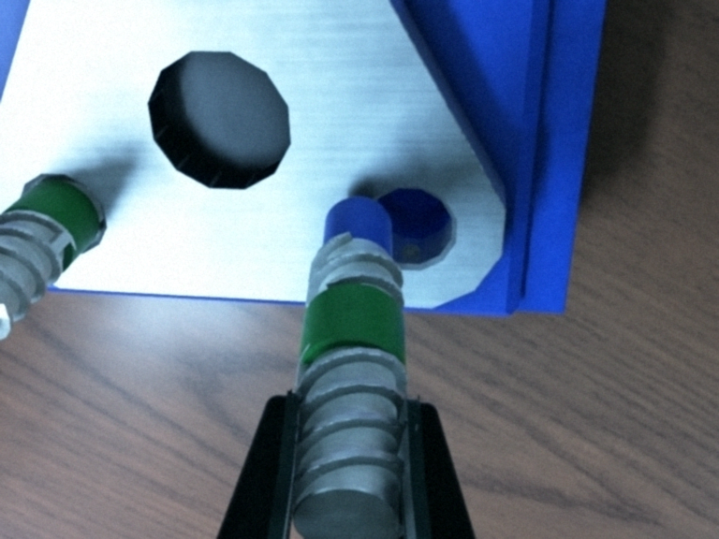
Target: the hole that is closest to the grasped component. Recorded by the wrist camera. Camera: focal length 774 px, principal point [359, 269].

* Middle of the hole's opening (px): [408, 229]
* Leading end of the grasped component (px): [358, 219]
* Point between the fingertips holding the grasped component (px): [350, 412]
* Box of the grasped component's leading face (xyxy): [328, 193, 387, 243]
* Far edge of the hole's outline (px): [399, 267]
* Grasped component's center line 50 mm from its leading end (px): [352, 360]
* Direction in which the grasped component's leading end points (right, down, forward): [0.02, -0.58, 0.81]
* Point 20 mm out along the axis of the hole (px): [401, 270]
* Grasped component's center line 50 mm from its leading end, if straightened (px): [322, 340]
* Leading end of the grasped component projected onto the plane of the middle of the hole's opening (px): [360, 211]
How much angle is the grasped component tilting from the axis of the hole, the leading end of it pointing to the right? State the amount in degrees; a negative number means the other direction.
-7
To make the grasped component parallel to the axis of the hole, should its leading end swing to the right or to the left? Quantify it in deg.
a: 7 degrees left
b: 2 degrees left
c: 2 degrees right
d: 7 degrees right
d
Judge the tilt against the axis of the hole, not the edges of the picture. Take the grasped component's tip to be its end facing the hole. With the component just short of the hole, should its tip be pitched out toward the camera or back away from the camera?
Back away from the camera
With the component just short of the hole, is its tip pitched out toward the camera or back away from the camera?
Out toward the camera
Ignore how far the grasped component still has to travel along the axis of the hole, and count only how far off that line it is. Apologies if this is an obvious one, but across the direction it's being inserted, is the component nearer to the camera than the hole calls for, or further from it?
nearer
